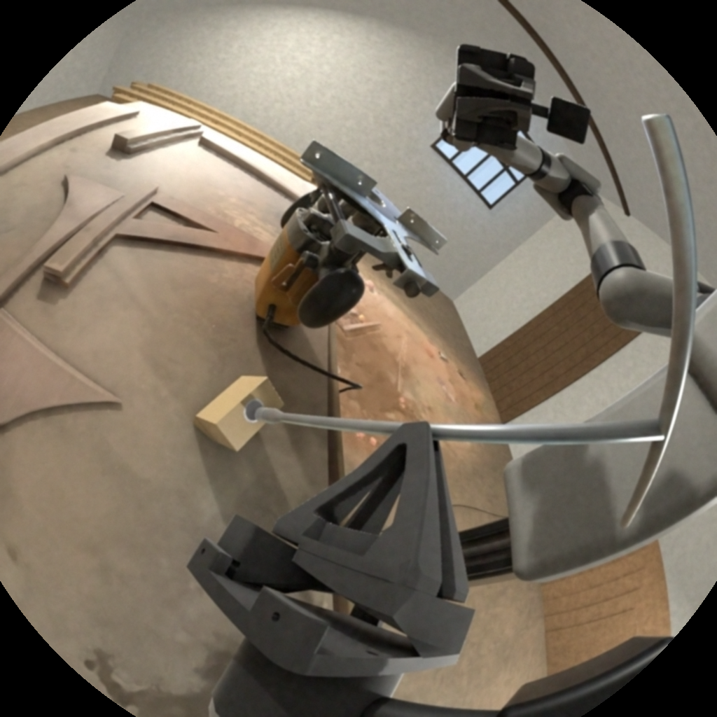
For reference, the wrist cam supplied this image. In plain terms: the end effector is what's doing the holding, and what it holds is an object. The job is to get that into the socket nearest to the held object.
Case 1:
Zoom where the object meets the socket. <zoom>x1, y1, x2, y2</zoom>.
<zoom>220, 360, 320, 460</zoom>
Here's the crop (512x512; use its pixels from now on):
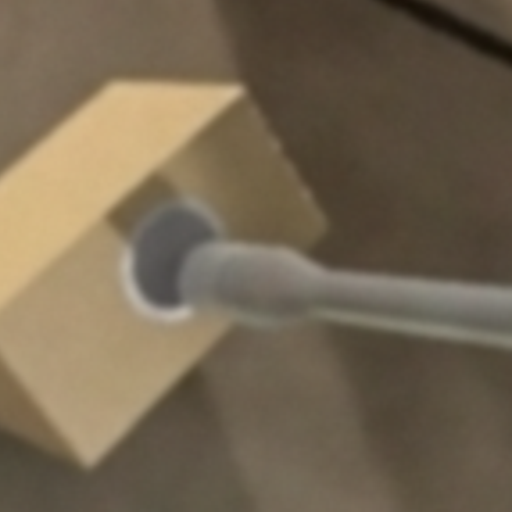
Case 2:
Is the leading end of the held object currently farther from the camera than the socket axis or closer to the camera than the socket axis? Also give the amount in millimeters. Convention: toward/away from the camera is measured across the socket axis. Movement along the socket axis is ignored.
farther, 7 mm
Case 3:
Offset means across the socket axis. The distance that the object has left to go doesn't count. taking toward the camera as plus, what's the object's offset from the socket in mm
-7 mm
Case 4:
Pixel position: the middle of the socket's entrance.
[175, 259]
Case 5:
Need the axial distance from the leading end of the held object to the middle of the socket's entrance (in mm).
2 mm
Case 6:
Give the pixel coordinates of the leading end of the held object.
[209, 278]
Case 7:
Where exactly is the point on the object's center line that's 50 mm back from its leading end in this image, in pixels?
[330, 289]
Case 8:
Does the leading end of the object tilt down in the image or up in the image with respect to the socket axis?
down
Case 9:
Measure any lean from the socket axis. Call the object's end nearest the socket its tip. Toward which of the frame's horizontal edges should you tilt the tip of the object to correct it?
Toward the top edge
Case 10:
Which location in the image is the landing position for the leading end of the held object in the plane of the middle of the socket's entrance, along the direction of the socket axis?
[203, 277]
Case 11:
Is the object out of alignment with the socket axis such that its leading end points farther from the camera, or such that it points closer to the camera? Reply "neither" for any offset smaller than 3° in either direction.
farther
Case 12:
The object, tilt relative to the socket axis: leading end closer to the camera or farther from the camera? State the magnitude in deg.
farther, 9°
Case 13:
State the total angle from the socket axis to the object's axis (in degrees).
9°
